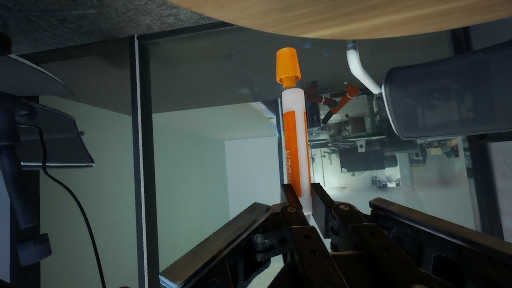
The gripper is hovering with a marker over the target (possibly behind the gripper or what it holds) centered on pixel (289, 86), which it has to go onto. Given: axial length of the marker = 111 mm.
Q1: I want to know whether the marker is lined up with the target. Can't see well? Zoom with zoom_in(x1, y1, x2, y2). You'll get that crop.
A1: zoom_in(240, 50, 340, 150)
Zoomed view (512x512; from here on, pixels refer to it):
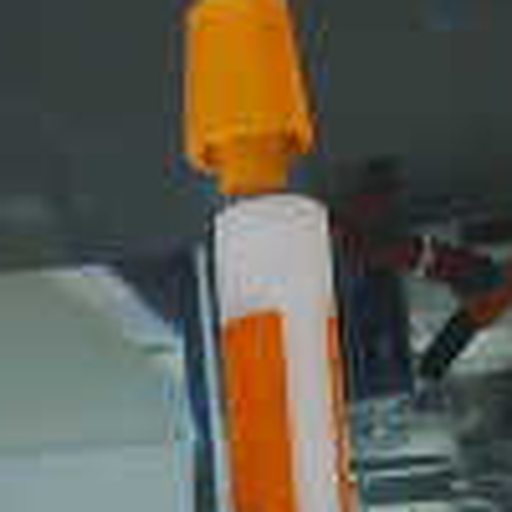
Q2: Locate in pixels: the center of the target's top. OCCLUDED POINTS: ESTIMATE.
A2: (252, 187)
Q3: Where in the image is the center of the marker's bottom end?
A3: (269, 217)
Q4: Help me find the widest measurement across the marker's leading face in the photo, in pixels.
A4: 112 px
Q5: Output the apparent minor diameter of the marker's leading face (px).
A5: 41 px
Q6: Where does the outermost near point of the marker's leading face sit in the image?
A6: (267, 195)
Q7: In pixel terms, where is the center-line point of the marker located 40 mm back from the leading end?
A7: (288, 472)
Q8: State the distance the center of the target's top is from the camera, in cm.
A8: 18.3 cm
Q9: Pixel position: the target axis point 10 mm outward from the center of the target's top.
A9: (258, 251)
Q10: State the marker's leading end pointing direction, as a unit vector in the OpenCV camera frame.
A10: [-0.05, -0.99, 0.16]
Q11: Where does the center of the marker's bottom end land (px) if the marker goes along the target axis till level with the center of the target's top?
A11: (266, 185)
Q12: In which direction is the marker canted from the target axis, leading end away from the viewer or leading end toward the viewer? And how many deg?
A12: away, 5°
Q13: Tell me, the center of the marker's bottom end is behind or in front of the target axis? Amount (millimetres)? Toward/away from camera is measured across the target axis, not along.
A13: Can't tell exactly from this view: somewhere between 3.0 mm in front and 8.0 mm behind. A closer look or another angle would help.
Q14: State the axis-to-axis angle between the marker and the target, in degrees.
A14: 5°
